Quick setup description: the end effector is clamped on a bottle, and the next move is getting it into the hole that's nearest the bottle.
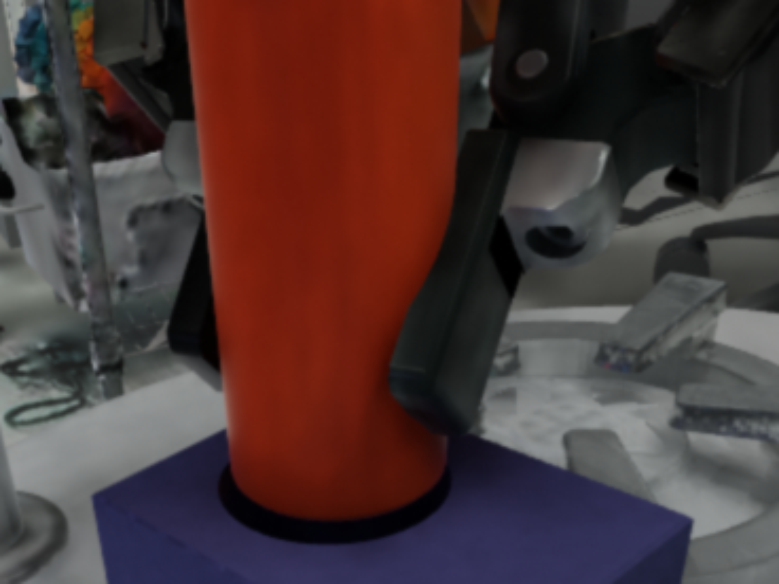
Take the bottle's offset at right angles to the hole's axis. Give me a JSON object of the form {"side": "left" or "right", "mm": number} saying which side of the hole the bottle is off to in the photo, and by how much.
{"side": "right", "mm": 0.8}

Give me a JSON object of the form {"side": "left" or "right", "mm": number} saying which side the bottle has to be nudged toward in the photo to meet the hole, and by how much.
{"side": "left", "mm": 0.8}

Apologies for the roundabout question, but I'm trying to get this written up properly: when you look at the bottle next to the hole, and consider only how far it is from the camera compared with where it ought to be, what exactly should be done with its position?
Move it closer to the camera

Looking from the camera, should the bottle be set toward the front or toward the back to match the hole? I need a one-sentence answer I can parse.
It should be set toward the front.
